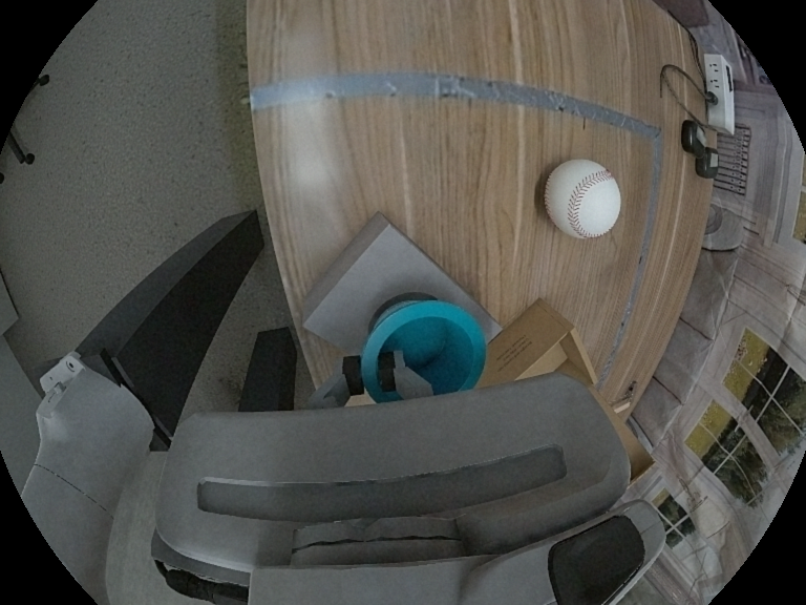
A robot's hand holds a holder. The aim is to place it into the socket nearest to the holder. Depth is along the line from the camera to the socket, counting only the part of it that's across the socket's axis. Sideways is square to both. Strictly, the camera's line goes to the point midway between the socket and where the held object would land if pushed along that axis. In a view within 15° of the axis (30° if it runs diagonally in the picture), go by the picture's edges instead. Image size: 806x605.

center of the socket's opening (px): (409, 329)
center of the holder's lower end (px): (410, 337)
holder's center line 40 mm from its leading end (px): (425, 363)
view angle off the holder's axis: 26 deg
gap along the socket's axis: 19.5 mm
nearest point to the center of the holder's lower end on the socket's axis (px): (416, 344)
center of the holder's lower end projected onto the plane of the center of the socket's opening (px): (403, 323)
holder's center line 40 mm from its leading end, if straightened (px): (427, 375)

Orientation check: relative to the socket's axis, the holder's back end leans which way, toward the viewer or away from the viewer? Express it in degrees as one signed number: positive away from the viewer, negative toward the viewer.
-13

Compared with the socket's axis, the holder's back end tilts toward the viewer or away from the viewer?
toward

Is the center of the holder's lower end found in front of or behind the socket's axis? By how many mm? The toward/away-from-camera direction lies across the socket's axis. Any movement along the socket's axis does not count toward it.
in front, 8.2 mm
